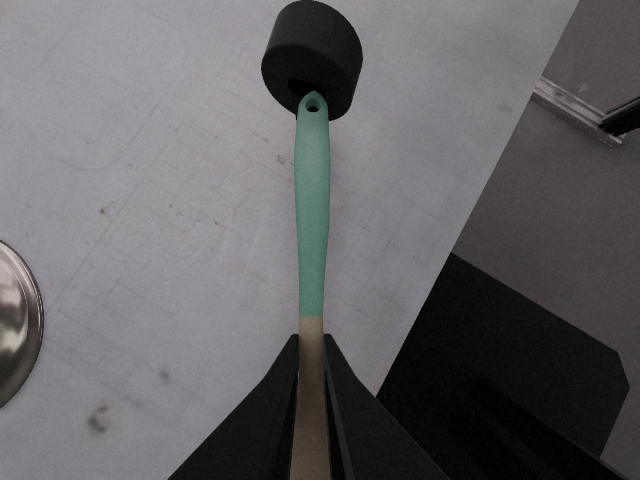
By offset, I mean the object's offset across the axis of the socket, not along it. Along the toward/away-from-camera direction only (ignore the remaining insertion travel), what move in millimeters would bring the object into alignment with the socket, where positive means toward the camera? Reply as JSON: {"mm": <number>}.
{"mm": -1.6}
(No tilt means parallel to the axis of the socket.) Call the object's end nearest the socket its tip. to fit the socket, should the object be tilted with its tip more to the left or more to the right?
right
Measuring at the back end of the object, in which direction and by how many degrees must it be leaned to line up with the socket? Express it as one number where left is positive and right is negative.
+15°
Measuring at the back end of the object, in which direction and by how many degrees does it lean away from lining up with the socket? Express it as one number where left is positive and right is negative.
-15°
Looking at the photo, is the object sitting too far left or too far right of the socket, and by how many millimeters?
Too far right, 3.8 mm
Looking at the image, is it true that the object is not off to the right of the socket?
No
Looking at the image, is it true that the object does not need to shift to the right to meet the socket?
Yes
